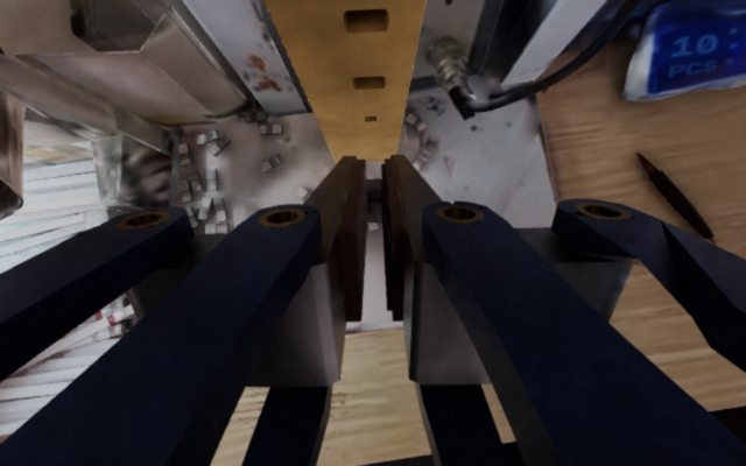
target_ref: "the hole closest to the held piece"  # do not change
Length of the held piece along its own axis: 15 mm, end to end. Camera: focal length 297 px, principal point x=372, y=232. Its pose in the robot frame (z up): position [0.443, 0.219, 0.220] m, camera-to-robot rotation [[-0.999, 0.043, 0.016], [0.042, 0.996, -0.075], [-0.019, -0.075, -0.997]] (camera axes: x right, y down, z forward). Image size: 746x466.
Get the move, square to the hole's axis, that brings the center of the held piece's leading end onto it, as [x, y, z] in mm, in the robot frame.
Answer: [0.0, 0.0, -3.2]

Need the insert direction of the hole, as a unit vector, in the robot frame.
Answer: [0.00, -1.00, 0.00]

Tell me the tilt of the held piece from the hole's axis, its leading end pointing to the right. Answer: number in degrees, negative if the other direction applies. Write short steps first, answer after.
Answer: Leading end at x=373, y=179
10 mm back along its center line: x=374, y=207
If it were straight, that would be at x=374, y=207
The difference has a component of 0.0 px to the left
At about 2.86 px/mm, that's 0.0 / 2.86 = 0.0 mm
Its tail end leans asin(0.0 / 10) = 0° that way
=> 0

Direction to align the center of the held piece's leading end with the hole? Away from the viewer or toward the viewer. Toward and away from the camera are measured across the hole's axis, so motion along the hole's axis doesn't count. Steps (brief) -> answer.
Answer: Leading end at x=373, y=179, hole at x=369, y=83
Gap along the axis ≈ 37.2 mm
Pushed straight in, it lands at x=368, y=77
Its miss has a component of 5.2 px toward the viewer
Scale that way ≈ 1.6 px/mm
Offset = 5.2 / 1.6 = 3.2 mm
=> Away

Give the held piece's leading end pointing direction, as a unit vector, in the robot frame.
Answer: [0.00, -1.00, 0.08]

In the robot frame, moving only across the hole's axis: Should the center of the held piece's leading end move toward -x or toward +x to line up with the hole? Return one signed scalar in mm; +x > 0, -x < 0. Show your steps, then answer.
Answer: Move to the right ≈ 0.0 mm, along [-1.00, 0.00, -0.01]
Move away from the viewer ≈ 3.2 mm, along [0.01, 0.00, -1.00]
x: 0.0 × -1.0 + 3.2 × 0.01 = 0.0 mm
=> 0.0
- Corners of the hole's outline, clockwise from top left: x=351, y=77, x=386, y=75, x=385, y=88, x=353, y=89
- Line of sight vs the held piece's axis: 80 degrees
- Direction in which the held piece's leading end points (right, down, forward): [-0.04, -1.00, 0.00]
